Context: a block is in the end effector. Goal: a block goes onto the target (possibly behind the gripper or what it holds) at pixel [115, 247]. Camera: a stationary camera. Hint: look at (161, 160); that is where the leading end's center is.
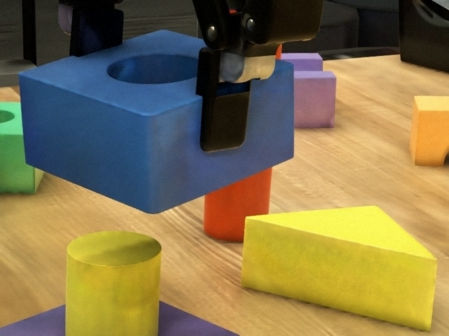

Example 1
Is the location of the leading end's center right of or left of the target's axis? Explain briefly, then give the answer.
Leading end at (161, 160), target at (115, 247)
Gap along the axis ≈ 37.4 mm
Pushed straight on, it lands at (160, 249)
Its miss has a component of 45.4 px right
Scale that way ≈ 2.51 px/mm
Offset = 45.4 / 2.51 = 18.1 mm
Final answer: Right
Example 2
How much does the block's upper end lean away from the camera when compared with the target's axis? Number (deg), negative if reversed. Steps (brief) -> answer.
If it were straight, the block would be seen about 72° from end-on
It's seen about 68° from end-on
Its upper end leans 72 - 68 = 4° towards the camera, so its leading end points away from the camera
Final answer: -4
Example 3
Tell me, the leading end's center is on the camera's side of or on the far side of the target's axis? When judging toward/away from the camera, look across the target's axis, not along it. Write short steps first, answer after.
Leading end at (161, 160), target at (115, 247)
Gap along the axis ≈ 37.4 mm
Pushed straight on, it lands at (160, 249)
Its miss has a component of 2.2 px towards the camera
Scale that way ≈ 0.92 px/mm
Offset = 2.2 / 0.92 = 2.4 mm
Final answer: Camera's side
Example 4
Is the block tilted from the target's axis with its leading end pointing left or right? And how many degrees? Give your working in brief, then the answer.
Leading end at (161, 160)
30 mm back along its center line: (157, 87)
If it were straight, that would be at (161, 86)
The difference has a component of 4.3 px left
At about 2.62 px/mm, that's 4.3 / 2.62 = 1.6 mm
Its upper end leans asin(1.6 / 30) = 3° that way, so its leading end points right
Final answer: Right, 3°
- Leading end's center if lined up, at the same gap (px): (114, 158)
